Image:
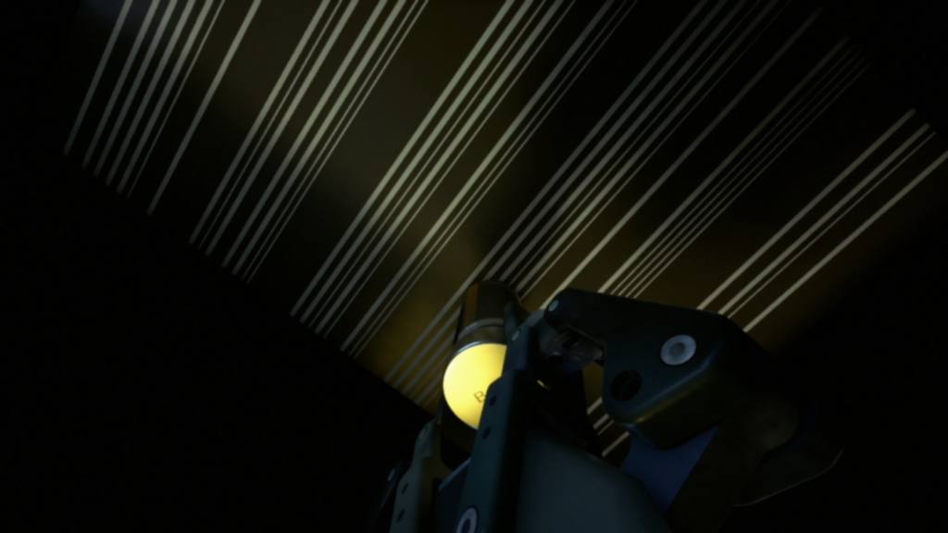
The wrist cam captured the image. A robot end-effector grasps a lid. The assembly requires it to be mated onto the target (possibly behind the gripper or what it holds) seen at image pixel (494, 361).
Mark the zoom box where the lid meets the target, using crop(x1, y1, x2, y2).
crop(430, 290, 580, 440)
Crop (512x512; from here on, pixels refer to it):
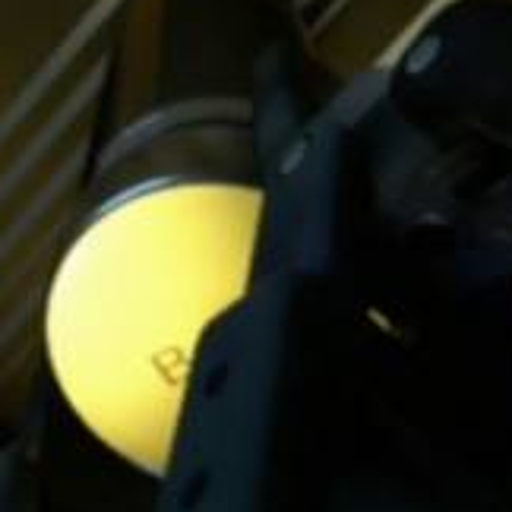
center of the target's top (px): (220, 244)
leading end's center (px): (218, 276)
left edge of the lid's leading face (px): (58, 276)
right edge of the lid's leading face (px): (382, 275)
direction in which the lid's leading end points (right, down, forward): [0.09, -0.22, 0.97]
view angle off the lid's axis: 32.5 degrees

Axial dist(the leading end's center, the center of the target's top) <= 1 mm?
no
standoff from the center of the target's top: 8.6 mm
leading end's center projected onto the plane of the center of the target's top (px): (216, 242)
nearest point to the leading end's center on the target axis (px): (222, 278)

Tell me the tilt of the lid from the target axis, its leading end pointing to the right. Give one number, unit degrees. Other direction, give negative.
2.7

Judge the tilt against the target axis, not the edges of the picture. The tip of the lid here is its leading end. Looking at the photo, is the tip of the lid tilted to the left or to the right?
To the right.

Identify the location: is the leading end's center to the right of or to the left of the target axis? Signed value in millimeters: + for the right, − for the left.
-0.5
